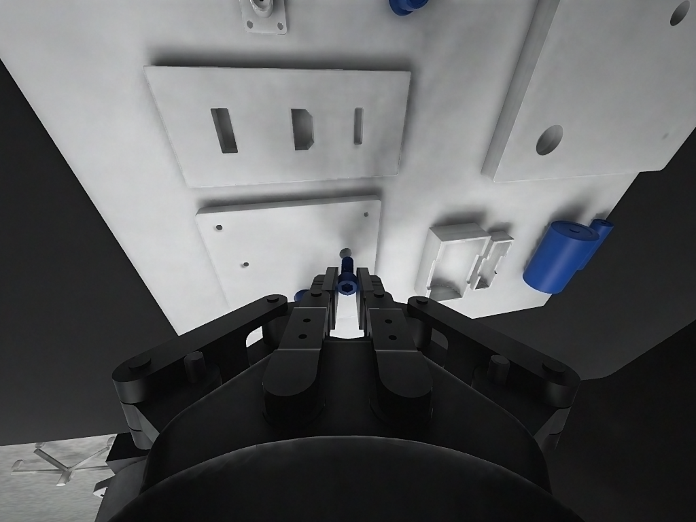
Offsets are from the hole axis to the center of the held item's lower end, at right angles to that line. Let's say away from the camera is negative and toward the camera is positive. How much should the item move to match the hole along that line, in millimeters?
+3 mm
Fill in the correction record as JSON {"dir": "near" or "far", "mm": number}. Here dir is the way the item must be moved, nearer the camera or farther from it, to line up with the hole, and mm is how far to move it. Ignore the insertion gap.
{"dir": "near", "mm": 3}
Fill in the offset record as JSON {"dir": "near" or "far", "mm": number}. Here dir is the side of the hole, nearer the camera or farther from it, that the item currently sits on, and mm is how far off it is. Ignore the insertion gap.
{"dir": "far", "mm": 3}
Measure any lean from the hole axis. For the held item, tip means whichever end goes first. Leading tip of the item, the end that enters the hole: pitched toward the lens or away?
Away
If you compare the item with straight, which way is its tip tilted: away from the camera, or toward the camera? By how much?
Away from the camera, 4.7 degrees
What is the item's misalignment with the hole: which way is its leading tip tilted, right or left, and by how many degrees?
Right, 12.1 degrees
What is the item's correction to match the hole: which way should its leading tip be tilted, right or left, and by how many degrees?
Left, 12.1 degrees
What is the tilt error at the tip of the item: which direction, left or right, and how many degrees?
Right, 12.1°
